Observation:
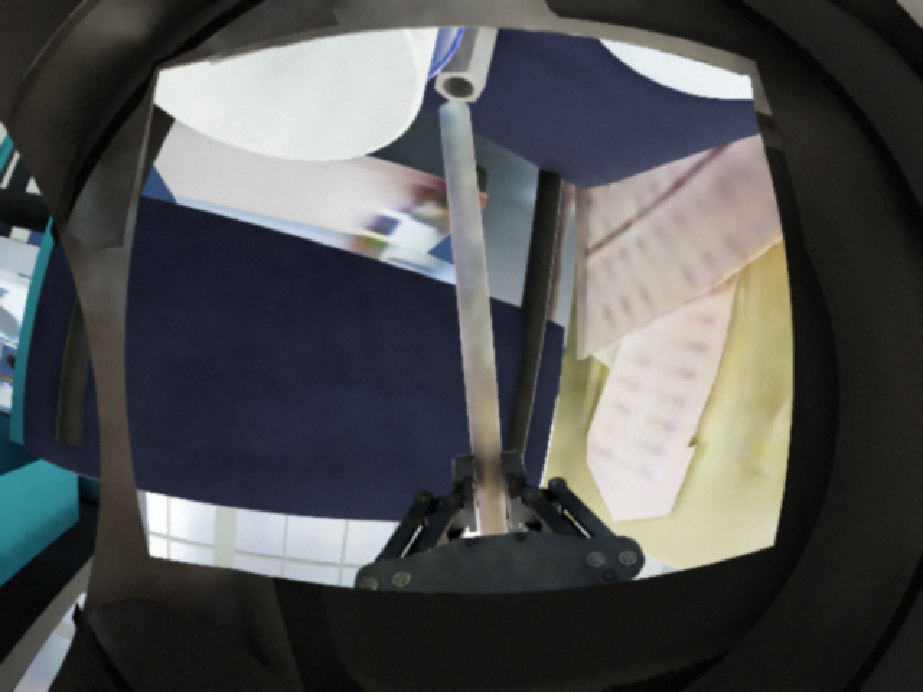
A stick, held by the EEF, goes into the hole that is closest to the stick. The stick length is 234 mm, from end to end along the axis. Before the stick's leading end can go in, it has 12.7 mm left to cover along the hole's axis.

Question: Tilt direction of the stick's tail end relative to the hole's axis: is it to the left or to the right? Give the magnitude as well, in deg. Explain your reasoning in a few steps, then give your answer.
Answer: Leading end at (453, 108)
50 mm back along its center line: (464, 213)
If it were straight, that would be at (430, 203)
The difference has a component of 37.2 px to the right
At about 2.49 px/mm, that's 37.2 / 2.49 = 14.9 mm
Its tail end leans asin(14.9 / 50) = 17° that way, so its leading end points to the left
Final answer: right, 17°

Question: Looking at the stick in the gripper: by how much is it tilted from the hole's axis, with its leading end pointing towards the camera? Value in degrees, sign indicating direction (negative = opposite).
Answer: 11
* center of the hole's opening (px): (458, 87)
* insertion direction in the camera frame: [0.18, -0.98, 0.12]
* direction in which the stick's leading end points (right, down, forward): [-0.09, -0.99, -0.11]
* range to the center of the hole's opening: 19.4 cm
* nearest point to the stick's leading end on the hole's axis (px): (453, 107)
